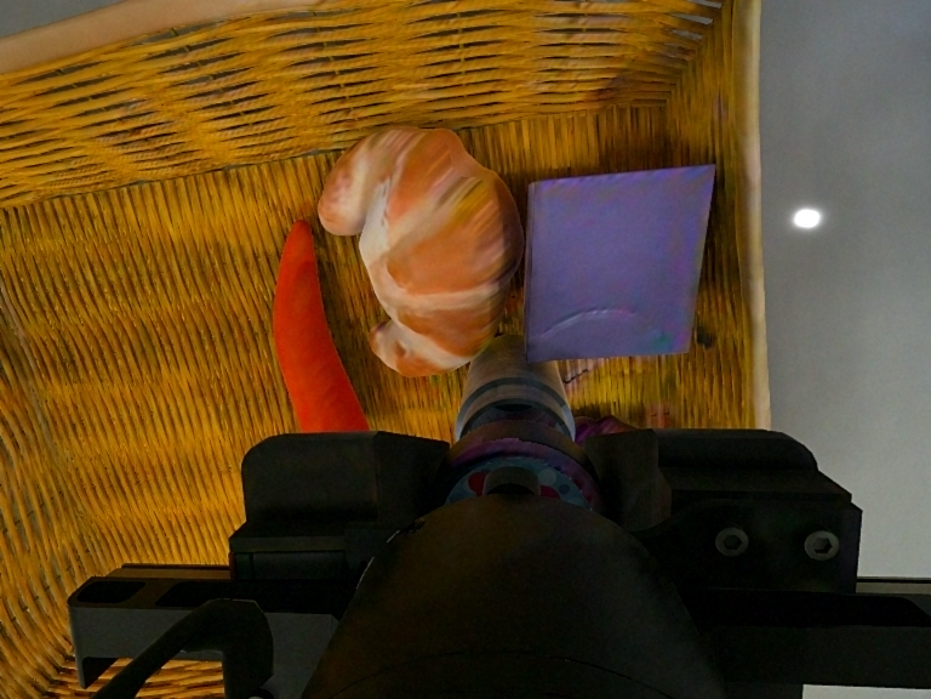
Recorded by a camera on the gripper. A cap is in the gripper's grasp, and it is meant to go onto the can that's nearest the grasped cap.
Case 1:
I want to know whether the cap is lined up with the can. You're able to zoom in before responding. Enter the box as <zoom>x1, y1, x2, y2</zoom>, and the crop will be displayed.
<zoom>400, 350, 690, 640</zoom>
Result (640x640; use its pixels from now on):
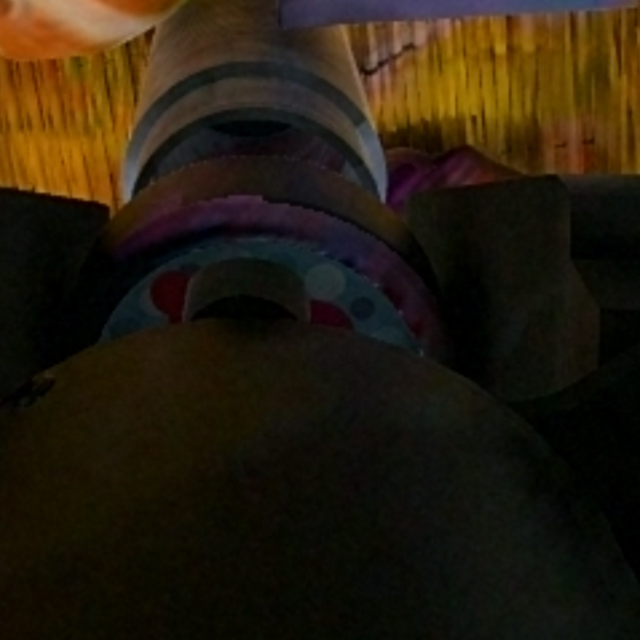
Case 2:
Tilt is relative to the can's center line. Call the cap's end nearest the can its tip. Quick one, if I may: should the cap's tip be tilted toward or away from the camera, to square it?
Toward
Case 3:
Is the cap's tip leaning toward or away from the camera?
It's leaning away from the camera.
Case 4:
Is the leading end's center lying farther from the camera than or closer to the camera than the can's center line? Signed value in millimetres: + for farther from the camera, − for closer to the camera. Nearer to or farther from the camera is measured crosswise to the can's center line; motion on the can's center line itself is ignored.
0.5
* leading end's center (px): (256, 331)
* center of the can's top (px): (254, 224)
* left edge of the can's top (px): (127, 226)
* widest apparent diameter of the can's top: 256 px
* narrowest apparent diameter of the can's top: 228 px
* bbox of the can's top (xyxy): [127, 106, 383, 335]
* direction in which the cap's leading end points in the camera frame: [0.09, -0.19, 0.98]
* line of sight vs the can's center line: 28 deg
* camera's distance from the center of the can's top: 18.2 cm
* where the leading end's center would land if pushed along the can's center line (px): (253, 227)
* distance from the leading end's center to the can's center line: 0.6 mm
